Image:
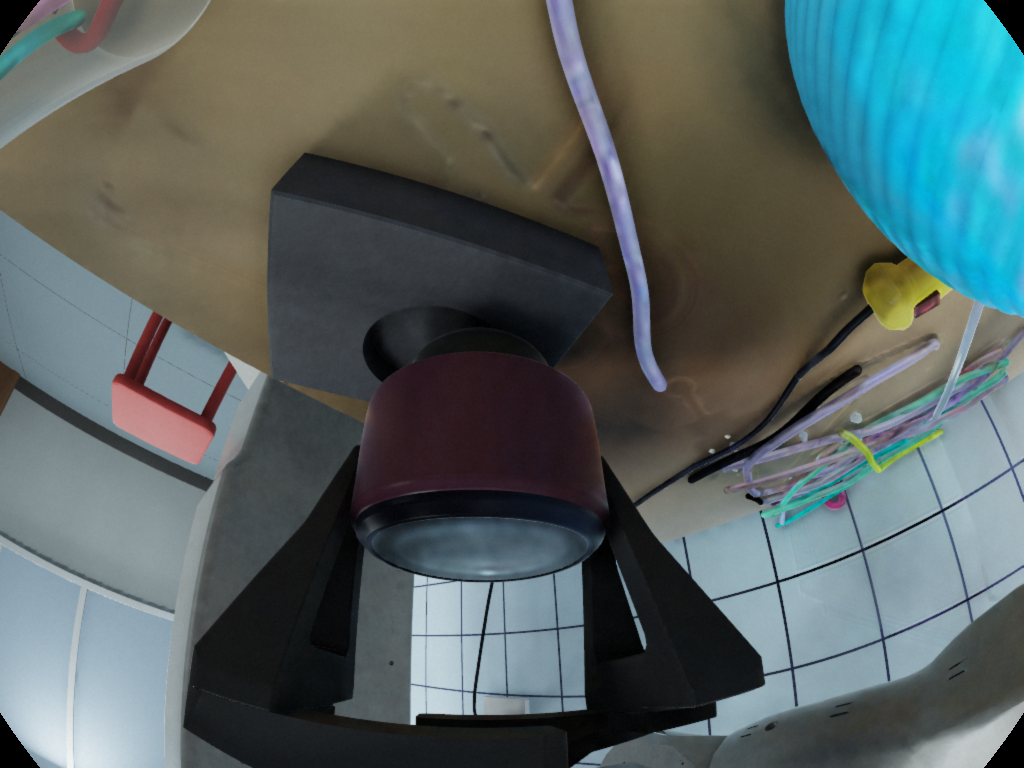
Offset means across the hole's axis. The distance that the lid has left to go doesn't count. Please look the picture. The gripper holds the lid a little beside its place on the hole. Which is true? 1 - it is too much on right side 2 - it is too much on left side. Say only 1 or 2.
1
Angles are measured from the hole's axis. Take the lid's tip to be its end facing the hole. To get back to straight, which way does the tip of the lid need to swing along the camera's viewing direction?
Toward the camera
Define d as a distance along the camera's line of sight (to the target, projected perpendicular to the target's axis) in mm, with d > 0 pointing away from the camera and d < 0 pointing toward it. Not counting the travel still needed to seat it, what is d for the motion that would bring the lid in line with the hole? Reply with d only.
-4.1
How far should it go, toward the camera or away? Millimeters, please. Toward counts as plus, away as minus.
+4.1 mm
